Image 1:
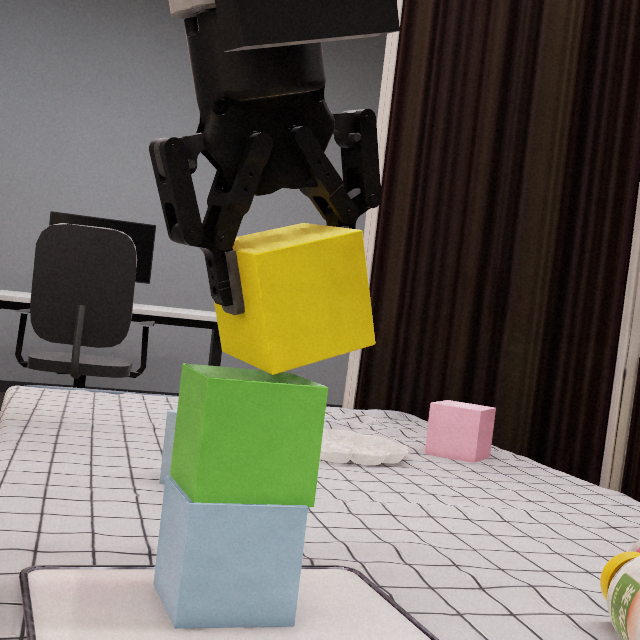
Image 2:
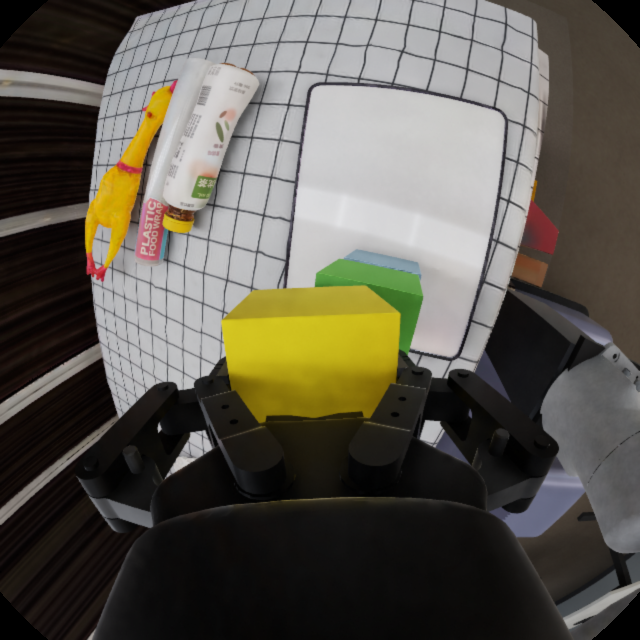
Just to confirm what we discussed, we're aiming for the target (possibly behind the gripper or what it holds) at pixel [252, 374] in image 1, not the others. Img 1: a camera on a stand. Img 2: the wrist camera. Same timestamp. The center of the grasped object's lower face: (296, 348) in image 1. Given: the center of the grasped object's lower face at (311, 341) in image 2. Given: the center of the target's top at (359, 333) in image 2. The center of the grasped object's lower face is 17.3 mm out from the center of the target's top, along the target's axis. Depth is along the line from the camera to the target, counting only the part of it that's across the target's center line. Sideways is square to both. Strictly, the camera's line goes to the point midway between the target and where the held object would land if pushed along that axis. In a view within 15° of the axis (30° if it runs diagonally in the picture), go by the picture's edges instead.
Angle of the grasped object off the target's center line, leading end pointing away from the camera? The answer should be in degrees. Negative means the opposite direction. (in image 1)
+13
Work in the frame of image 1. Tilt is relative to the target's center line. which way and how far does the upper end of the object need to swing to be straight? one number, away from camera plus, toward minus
+13°
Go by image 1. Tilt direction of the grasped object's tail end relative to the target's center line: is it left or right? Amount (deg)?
Left, 14°
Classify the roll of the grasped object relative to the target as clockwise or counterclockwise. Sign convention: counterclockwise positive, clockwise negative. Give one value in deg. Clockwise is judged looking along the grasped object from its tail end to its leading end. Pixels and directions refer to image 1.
+10
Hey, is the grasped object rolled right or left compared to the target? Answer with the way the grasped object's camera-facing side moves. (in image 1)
Right
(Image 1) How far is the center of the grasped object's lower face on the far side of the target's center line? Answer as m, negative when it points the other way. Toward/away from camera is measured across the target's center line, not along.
+0.0138
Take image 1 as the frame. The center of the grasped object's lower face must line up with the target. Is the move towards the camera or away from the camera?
Towards
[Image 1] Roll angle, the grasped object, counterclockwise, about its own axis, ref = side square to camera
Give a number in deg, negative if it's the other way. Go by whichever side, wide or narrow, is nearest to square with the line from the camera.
+27
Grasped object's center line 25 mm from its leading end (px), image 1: (291, 309)
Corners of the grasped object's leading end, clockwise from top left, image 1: (221, 352), (317, 325), (376, 344), (272, 375)
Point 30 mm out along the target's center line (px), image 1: (258, 324)
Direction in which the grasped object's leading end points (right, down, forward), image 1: [0.13, 0.96, 0.25]
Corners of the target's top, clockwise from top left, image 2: (315, 272), (424, 295), (398, 388), (303, 364)
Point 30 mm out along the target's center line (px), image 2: (352, 352)
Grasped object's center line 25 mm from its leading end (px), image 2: (312, 356)
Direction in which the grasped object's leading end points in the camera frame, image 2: [-0.04, -0.27, 0.96]
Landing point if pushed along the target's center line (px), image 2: (319, 331)
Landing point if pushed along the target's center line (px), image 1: (293, 376)
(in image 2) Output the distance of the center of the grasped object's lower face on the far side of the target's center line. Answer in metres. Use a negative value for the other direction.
+0.0139
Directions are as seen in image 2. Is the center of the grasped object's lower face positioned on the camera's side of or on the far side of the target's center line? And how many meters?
Far side, 0.0139 m
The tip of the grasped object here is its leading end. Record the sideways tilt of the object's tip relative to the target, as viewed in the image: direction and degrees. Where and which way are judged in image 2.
Left, 14°
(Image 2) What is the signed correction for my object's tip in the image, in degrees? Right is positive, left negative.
14°
